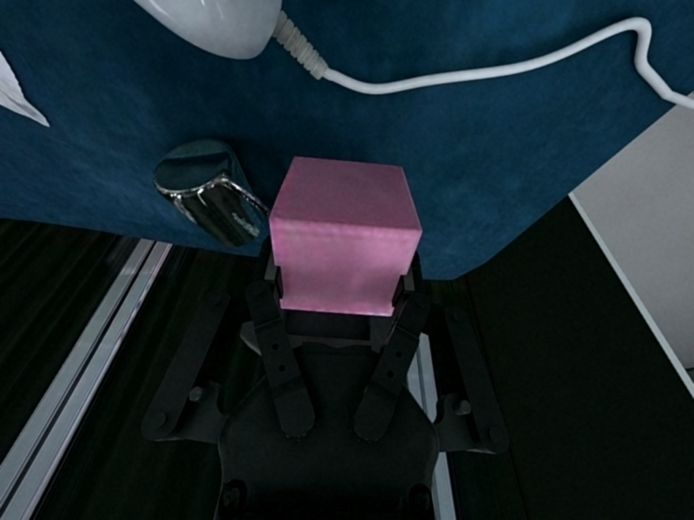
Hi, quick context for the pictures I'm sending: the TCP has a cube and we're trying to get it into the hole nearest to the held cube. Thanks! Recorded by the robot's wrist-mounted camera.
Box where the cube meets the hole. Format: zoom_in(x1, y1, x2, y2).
zoom_in(200, 150, 470, 420)
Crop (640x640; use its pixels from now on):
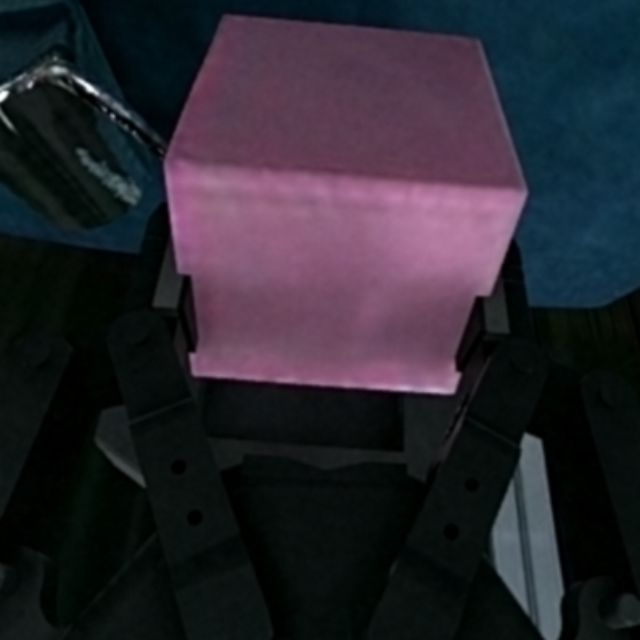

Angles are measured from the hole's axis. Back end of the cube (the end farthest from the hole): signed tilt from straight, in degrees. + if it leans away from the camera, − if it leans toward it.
12.6°

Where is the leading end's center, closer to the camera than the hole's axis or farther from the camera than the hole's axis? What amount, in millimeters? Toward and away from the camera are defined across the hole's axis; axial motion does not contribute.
Farther, 0.5 mm

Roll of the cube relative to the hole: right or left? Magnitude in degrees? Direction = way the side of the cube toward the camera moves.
Right, 0.8°

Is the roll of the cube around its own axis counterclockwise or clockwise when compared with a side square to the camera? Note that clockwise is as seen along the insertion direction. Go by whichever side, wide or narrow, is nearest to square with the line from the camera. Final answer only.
Counterclockwise

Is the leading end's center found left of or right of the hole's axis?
Right
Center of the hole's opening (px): (306, 348)
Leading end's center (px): (329, 292)
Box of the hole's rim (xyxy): [189, 260, 404, 452]
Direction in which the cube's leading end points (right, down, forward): [-0.10, 0.72, 0.69]
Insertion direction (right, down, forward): [-0.09, 0.55, 0.83]
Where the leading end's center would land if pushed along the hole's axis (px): (322, 348)
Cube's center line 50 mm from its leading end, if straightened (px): (342, 186)
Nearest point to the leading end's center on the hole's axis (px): (311, 292)
